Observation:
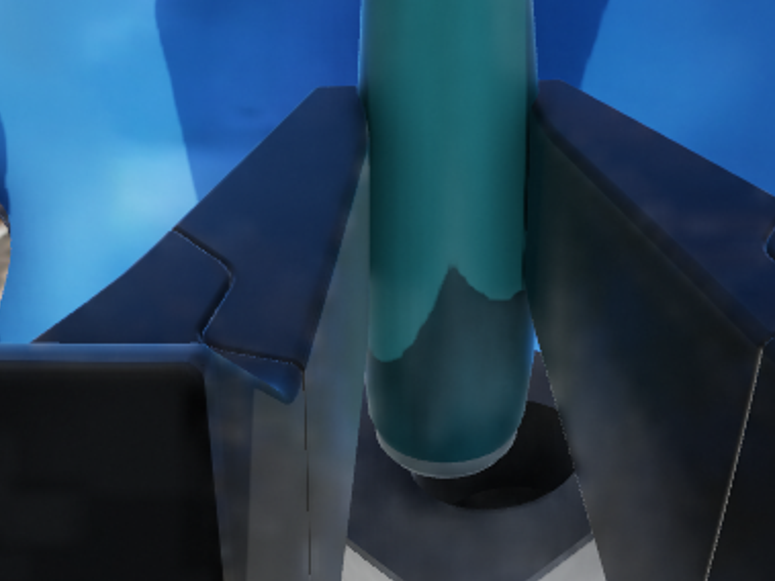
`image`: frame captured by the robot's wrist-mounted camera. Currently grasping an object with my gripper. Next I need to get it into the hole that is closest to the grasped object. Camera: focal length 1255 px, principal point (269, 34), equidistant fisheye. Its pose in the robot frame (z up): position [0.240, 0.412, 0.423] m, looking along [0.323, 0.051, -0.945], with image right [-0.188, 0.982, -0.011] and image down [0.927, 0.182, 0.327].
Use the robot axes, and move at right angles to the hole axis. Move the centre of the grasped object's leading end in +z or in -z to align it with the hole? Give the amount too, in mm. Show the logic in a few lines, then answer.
Move right ≈ 4.8 mm, along [-0.36, 0.93, 0.04]
Move away from the camera ≈ 1.4 mm, along [-0.02, 0.04, -1.00]
z: 4.8 × 0.04 + 1.4 × -1.0 = -1.2 mm
=> -z, 1.2 mm
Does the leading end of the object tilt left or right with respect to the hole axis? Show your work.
Leading end at (446, 444)
30 mm back along its center line: (448, 172)
If it were straight, that would be at (405, 174)
The difference has a component of 43.3 px right
At about 11.59 px/mm, that's 43.3 / 11.59 = 3.7 mm
Its back end leans asin(3.7 / 30) = 7° that way, so its leading end points left
=> left
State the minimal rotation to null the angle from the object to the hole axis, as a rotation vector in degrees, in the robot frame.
[0, -1, 7]
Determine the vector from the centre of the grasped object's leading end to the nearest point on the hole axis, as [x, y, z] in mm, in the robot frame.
[-1.8, 4.5, -1.2]
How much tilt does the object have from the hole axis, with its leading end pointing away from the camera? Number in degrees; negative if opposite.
1
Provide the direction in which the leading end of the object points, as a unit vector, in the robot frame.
[0.97, 0.25, -0.02]
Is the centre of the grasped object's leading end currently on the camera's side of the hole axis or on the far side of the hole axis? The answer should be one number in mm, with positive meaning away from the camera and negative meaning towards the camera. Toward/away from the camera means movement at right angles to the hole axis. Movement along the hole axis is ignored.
-1.4
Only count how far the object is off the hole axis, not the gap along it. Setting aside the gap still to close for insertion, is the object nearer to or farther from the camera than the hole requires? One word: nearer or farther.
nearer
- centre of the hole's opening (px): (495, 451)
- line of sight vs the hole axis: 51 degrees
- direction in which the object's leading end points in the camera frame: [0.06, 0.94, 0.34]
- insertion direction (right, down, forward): [0.18, 0.93, 0.32]
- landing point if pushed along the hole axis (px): (449, 467)
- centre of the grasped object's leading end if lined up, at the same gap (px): (493, 428)
